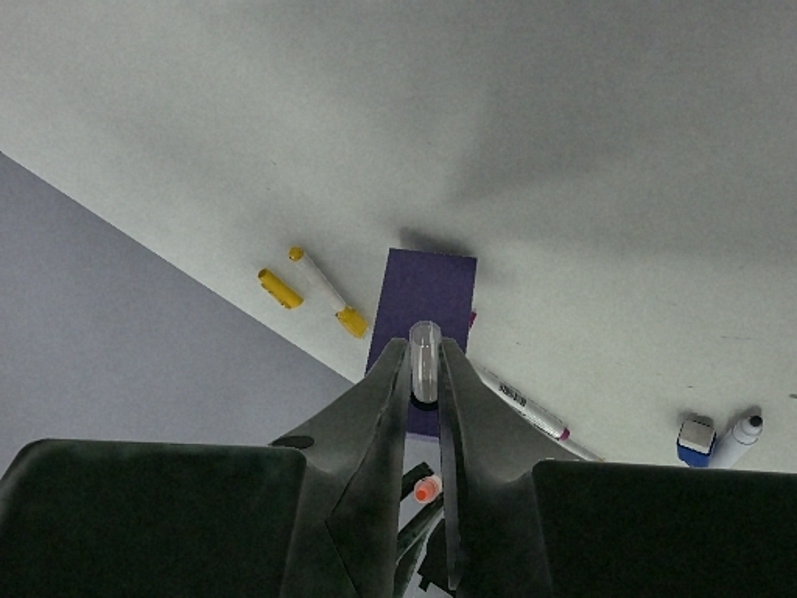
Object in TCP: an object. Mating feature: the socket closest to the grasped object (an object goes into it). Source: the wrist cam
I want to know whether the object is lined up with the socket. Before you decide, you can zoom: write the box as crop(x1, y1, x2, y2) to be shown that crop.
crop(340, 310, 500, 470)
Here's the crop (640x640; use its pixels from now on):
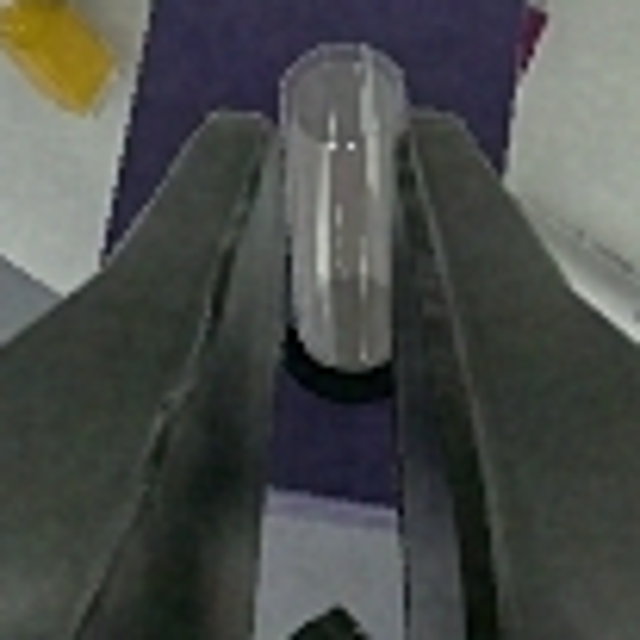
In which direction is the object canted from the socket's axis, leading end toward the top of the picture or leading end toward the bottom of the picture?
down
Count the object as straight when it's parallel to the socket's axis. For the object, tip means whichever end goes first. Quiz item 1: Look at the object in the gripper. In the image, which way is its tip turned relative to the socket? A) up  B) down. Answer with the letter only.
B
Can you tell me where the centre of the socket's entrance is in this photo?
[353, 322]
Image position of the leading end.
[352, 318]
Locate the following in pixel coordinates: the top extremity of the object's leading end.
[351, 268]
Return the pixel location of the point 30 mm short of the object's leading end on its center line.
[344, 128]
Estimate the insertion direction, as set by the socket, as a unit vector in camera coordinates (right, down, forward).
[0.07, 0.38, 0.92]
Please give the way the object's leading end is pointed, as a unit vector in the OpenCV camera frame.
[0.07, 0.62, 0.78]
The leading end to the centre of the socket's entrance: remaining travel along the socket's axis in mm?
Unclear when looking along the axis: probably 0 to 5 mm. A look from the side would help.
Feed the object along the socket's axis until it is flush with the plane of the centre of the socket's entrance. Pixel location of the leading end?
[353, 322]
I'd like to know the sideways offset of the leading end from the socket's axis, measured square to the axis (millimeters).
0.0 mm
